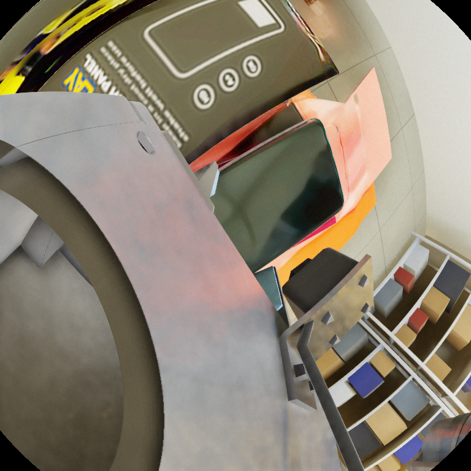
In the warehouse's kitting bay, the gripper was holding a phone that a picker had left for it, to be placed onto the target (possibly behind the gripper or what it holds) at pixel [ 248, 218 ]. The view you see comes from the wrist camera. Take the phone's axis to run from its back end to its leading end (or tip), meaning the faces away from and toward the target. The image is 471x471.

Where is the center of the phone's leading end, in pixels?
(253, 214)
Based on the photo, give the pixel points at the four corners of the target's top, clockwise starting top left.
(114, 214), (321, 129), (336, 224), (176, 306)
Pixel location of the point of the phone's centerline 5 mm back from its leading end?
(256, 216)
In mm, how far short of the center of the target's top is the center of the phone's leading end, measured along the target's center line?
14.5 mm
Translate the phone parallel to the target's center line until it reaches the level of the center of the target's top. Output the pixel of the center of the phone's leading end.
(246, 208)
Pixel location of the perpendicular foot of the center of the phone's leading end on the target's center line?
(256, 225)
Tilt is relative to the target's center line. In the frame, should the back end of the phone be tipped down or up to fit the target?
down
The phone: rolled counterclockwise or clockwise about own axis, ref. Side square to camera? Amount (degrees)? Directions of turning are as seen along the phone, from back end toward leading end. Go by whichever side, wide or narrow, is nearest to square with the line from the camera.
Clockwise, 27°
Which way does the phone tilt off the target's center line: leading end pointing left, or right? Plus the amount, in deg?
Left, 2°
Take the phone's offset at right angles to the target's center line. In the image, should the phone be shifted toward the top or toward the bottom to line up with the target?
Toward the bottom
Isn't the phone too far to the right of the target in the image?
No
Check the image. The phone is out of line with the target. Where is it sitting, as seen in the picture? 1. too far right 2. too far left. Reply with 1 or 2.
2
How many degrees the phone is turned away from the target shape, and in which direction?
9° counterclockwise
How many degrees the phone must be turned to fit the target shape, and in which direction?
9° clockwise
